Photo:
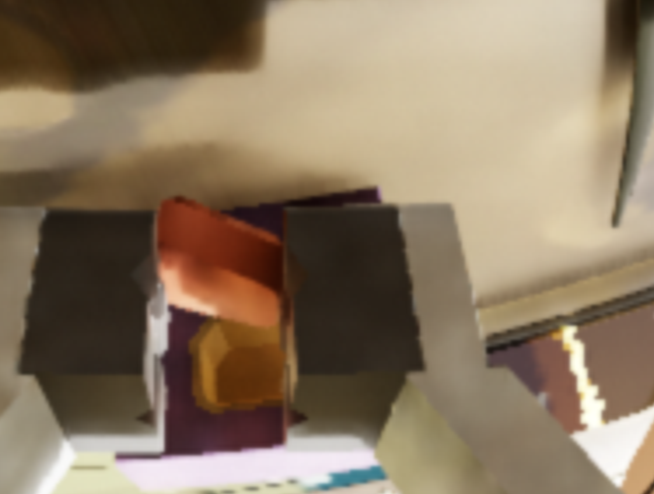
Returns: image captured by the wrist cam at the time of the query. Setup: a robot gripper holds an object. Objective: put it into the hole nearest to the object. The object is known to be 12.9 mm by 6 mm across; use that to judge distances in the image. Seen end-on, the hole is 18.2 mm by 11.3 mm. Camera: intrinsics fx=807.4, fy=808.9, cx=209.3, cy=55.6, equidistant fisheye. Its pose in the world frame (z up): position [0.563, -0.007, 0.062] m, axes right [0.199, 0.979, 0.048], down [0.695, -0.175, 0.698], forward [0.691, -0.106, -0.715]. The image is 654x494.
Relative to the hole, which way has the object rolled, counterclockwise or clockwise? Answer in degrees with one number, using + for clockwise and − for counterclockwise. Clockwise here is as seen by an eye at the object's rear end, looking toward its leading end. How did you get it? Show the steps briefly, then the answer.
Across its leading end, its midline runs from x=168, y=281 to x=285, y=309
Matched to the hole, that would run from x=164, y=300 to x=287, y=290
So it's rolled about 20° clockwise
Final answer: +20

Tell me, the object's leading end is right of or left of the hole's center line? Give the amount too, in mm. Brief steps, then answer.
Leading end at x=225, y=295, hole at x=276, y=355
Gap along the axis ≈ 16.9 mm
Pushed straight in, it lands at x=252, y=360
Its miss has a component of 25.2 px left
Scale that way ≈ 8.5 px/mm
Offset = 25.2 / 8.5 = 3.0 mm
Final answer: left, 3.0 mm

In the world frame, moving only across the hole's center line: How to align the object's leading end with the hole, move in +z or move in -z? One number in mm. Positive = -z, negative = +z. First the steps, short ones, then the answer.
Move right ≈ 3.0 mm, along [0.00, 0.97, -0.23]
Move away from the camera ≈ -0.4 mm, along [0.00, -0.23, -0.97]
z: 3.0 × -0.23 + -0.4 × -0.97 = -0.3 mm
Final answer: +0.3

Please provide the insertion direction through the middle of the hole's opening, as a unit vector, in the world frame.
[1.00, 0.00, 0.00]

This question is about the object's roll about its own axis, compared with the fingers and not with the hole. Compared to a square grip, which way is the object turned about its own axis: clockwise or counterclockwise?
clockwise

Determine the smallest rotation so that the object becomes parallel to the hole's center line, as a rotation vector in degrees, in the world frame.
[0, -4, 6]

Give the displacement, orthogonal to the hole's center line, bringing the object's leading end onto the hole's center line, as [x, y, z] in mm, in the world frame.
[0.0, 3.0, -0.3]

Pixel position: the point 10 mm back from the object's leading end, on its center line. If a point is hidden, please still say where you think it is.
x=217, y=249

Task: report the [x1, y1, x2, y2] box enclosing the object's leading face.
[163, 260, 289, 332]

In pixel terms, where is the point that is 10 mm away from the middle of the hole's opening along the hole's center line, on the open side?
x=264, y=318

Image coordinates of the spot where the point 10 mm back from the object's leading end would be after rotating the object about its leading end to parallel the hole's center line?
x=205, y=245

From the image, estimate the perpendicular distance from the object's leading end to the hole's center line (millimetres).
3.0 mm
